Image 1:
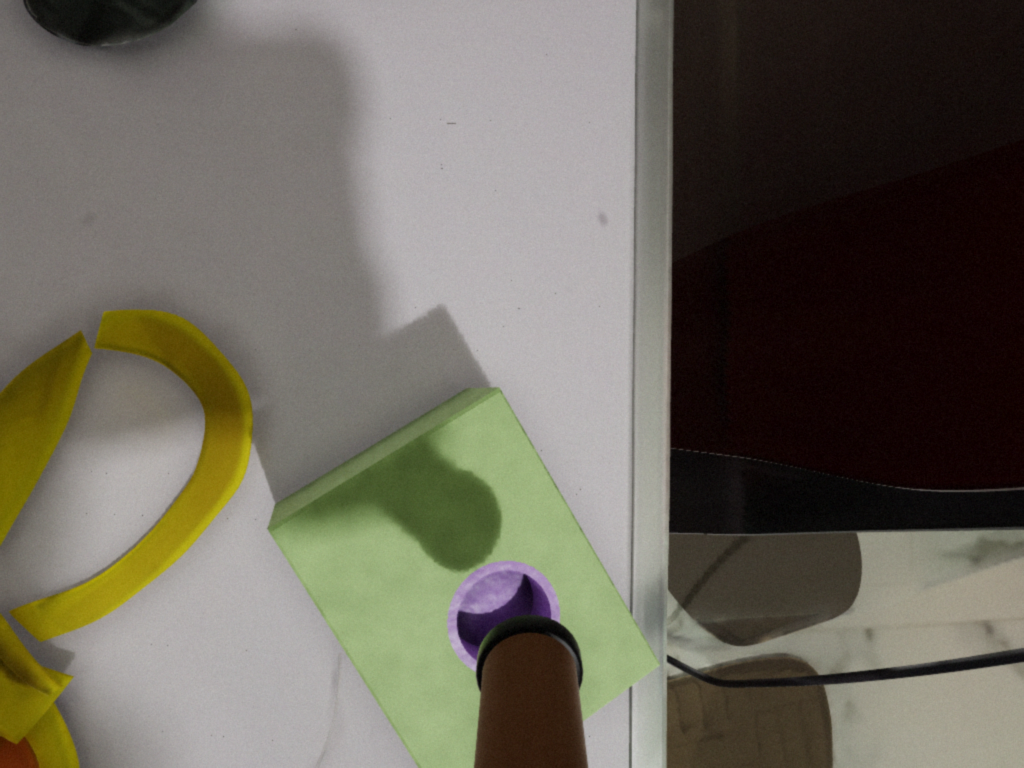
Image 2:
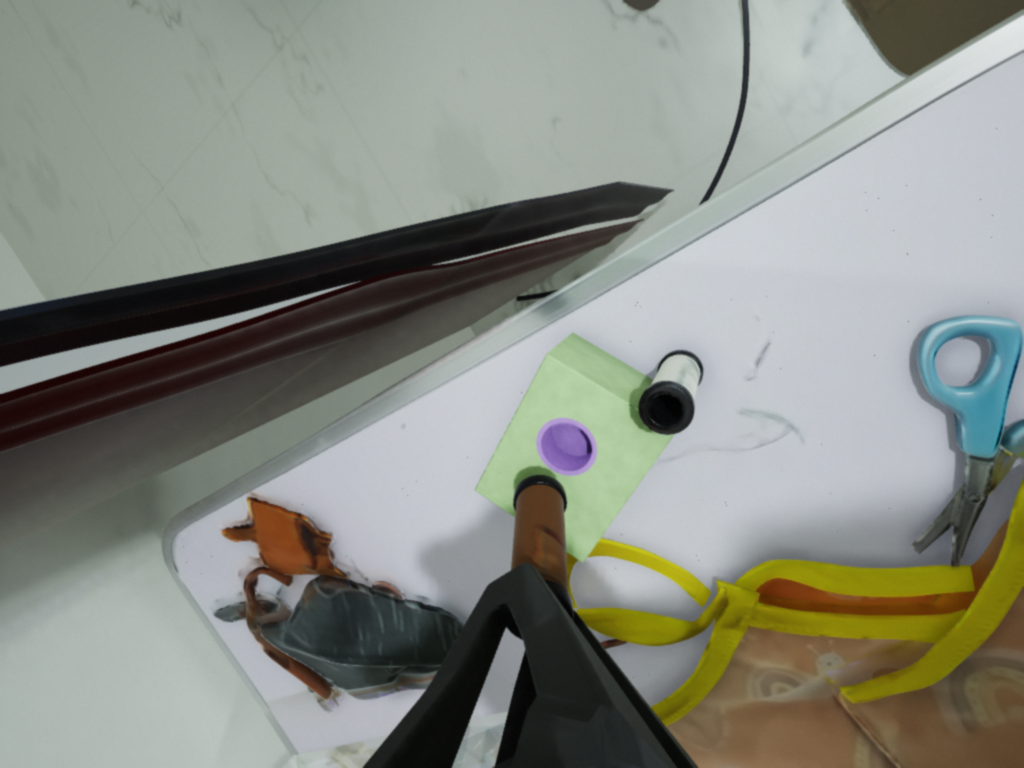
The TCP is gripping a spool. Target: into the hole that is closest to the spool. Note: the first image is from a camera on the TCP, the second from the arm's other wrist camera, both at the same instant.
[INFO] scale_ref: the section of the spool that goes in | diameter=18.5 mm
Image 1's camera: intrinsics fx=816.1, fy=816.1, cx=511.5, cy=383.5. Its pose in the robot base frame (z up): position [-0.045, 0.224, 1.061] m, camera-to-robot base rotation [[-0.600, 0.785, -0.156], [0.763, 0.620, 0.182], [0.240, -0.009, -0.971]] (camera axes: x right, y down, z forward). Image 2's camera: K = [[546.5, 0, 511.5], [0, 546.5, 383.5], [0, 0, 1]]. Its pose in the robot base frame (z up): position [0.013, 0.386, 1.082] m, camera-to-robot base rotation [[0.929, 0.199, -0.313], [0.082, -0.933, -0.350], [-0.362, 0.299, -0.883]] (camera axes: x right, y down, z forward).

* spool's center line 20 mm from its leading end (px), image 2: (540, 532)

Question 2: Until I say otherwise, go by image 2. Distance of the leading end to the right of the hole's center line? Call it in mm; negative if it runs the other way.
+0.2
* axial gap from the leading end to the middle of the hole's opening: 33.9 mm
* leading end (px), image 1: (529, 660)
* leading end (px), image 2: (539, 496)
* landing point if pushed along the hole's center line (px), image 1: (488, 610)

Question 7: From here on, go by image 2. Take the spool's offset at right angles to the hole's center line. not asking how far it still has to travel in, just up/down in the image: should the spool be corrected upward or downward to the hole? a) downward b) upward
b

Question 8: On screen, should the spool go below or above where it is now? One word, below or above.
above

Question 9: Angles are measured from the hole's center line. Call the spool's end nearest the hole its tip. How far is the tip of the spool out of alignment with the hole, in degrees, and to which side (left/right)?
19 degrees, left
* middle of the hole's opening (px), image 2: (566, 447)
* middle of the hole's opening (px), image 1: (504, 619)
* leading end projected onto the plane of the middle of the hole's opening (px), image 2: (566, 456)
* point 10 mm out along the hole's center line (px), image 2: (559, 457)

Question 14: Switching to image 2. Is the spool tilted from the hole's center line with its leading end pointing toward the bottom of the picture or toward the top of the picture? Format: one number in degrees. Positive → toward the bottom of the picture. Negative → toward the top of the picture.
-4

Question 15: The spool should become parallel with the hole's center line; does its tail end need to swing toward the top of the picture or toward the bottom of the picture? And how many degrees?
4° up
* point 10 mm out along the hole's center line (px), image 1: (515, 632)

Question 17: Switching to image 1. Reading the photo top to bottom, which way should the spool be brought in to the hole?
Toward the bottom

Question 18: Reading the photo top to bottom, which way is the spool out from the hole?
Toward the top
